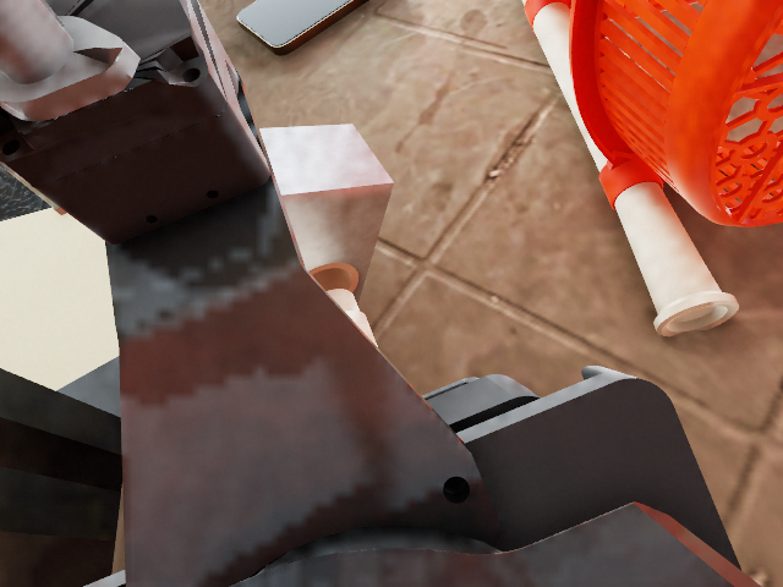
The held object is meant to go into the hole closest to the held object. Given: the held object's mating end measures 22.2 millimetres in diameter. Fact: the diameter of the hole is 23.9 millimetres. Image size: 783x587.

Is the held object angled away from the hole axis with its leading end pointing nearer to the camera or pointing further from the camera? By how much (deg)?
nearer, 7°

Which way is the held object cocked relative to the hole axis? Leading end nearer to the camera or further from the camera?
nearer

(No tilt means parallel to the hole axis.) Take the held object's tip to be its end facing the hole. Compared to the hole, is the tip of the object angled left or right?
Right.

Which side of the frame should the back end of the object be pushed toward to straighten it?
Right

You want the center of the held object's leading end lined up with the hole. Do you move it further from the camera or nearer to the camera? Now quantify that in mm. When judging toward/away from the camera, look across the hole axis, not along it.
further, 2.9 mm

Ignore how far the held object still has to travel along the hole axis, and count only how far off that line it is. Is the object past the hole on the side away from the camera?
No
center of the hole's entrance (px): (323, 289)
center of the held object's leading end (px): (328, 301)
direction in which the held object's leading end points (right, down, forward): [-0.35, -0.84, 0.42]
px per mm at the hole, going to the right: 2.6
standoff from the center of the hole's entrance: 8.1 mm
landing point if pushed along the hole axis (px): (321, 286)
